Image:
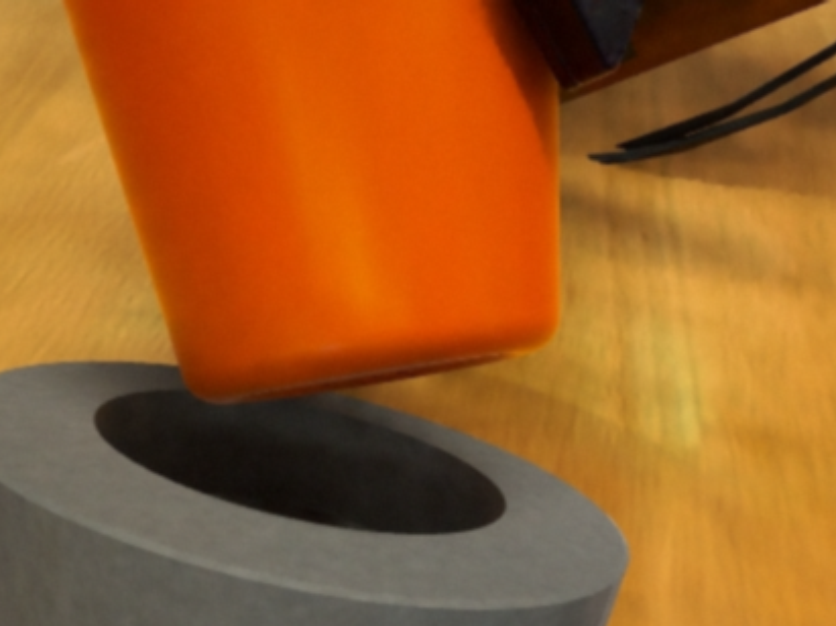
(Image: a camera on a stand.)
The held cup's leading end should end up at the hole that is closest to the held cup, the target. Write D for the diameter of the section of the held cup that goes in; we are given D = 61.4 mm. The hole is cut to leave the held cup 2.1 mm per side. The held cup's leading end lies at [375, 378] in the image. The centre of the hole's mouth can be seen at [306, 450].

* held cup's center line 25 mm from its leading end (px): [348, 214]
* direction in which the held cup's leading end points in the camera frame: [0.16, 0.98, 0.08]
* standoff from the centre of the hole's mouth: 14.4 mm
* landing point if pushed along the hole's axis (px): [353, 466]
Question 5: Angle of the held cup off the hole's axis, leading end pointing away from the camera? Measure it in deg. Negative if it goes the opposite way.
-13
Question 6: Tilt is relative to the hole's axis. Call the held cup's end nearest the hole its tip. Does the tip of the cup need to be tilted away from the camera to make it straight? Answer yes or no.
yes
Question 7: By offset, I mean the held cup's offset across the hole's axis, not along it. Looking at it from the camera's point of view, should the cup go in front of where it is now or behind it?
behind
